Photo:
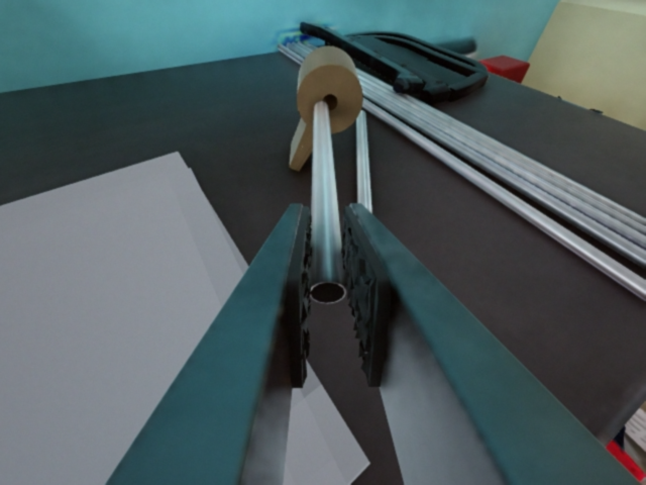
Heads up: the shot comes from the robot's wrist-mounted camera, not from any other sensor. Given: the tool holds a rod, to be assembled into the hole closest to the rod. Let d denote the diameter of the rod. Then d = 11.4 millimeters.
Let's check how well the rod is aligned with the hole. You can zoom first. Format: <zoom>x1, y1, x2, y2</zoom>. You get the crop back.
<zoom>250, 70, 360, 180</zoom>
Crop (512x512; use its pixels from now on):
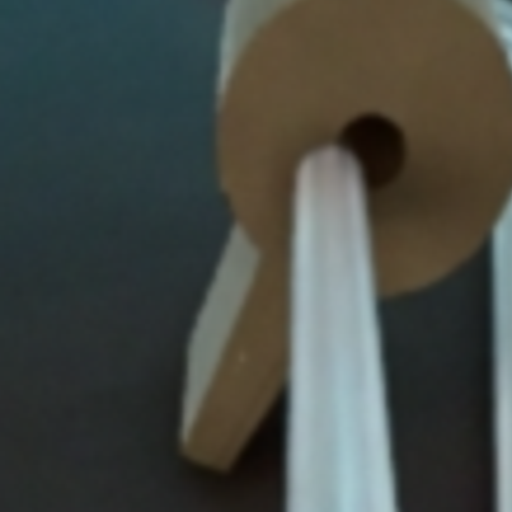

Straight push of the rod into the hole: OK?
Not yet. Tilt the rod's back end 7° farther from the camera, pivoting on its leading end. Move the rod 7.3 mm right and 2.5 mm closer to the camera. Then guide it straight in.
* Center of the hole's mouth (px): (370, 152)
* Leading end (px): (329, 181)
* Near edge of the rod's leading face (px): (326, 144)
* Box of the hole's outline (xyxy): [334, 113, 406, 190]
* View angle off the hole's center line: 23°
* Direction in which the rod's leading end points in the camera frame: [-0.02, -0.69, 0.72]
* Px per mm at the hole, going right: 5.9
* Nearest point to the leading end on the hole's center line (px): (371, 161)
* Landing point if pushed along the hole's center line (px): (329, 172)
